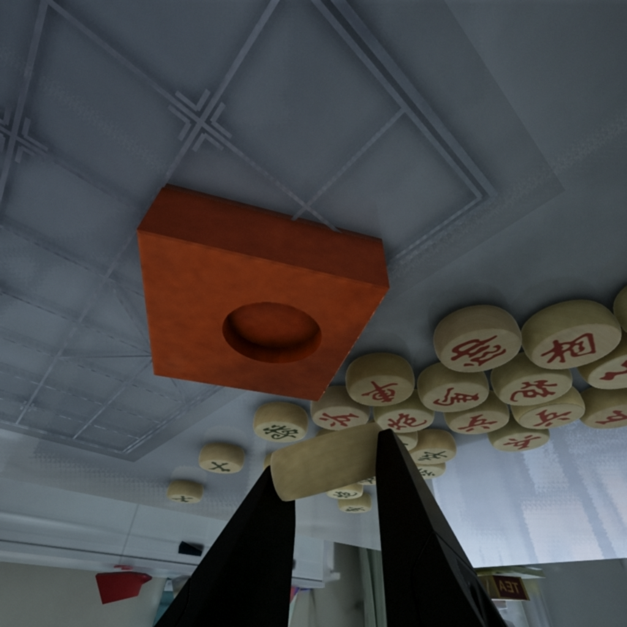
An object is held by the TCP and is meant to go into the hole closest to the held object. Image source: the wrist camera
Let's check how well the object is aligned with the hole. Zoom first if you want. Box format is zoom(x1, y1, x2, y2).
zoom(140, 180, 530, 570)
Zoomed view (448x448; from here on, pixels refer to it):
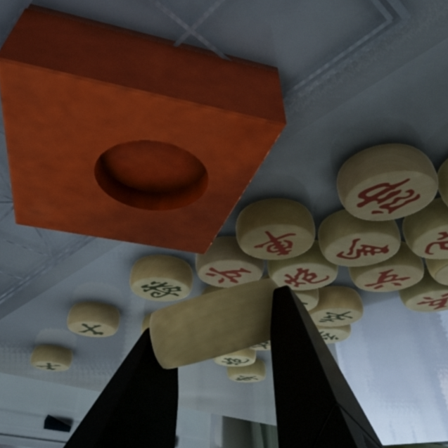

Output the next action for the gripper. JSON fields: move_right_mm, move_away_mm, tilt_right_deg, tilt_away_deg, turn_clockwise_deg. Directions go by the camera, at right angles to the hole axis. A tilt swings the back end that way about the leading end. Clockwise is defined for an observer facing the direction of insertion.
{"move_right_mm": -20.4, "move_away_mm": -1.6, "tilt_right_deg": -18, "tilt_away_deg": -17, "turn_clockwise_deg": 0}

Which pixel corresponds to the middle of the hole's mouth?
(151, 179)

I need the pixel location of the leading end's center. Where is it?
(212, 296)

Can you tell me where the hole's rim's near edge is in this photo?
(150, 140)

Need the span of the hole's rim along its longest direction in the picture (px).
115 px

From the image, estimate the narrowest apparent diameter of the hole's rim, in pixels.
69 px

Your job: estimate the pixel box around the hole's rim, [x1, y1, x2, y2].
[94, 140, 208, 210]

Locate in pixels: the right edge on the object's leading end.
(272, 279)

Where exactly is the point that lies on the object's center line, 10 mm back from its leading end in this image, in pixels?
(222, 335)

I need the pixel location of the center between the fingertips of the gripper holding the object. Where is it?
(222, 311)

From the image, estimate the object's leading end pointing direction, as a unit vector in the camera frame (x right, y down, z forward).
[-0.26, -0.89, 0.38]

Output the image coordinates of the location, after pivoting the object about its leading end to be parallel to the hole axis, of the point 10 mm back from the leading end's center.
(212, 335)

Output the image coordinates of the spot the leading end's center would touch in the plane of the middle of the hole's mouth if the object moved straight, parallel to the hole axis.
(213, 186)
